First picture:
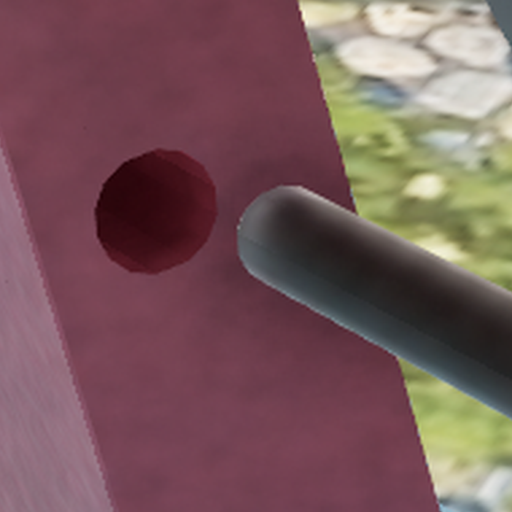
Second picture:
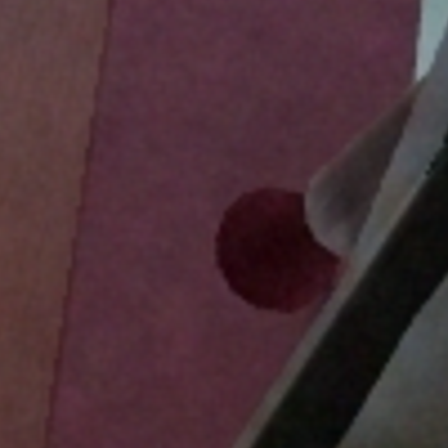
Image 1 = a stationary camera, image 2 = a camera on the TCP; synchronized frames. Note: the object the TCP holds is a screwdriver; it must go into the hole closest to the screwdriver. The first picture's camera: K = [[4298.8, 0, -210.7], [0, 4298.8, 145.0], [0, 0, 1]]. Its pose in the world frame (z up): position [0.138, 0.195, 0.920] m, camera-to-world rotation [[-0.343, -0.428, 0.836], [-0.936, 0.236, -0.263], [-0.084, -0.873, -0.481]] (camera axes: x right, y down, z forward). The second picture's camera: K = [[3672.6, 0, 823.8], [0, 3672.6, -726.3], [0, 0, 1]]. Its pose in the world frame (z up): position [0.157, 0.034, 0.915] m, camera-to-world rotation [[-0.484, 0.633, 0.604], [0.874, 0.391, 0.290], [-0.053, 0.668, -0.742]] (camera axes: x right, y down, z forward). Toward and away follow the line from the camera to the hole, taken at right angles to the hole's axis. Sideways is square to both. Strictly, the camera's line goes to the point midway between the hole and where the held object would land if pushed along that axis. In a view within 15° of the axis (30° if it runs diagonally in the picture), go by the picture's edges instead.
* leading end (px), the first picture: (273, 229)
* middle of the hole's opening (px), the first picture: (156, 211)
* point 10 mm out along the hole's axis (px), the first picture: (217, 247)
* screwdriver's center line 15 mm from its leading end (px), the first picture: (383, 290)
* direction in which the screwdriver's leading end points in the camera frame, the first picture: [-0.33, -0.22, 0.92]
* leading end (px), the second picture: (344, 214)
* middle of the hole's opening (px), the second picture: (277, 249)
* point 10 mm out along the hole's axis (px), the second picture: (330, 209)
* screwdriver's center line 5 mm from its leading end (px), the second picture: (372, 191)
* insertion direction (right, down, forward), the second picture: [-0.46, 0.46, 0.76]
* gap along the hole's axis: 17.0 mm
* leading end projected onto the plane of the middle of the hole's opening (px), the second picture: (252, 282)
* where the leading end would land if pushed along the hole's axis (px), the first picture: (165, 169)

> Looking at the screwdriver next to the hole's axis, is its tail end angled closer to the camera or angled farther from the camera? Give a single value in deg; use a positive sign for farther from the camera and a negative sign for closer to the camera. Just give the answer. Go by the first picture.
1

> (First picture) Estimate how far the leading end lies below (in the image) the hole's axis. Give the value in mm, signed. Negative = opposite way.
-2.7

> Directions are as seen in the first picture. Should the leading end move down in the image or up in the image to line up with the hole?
down
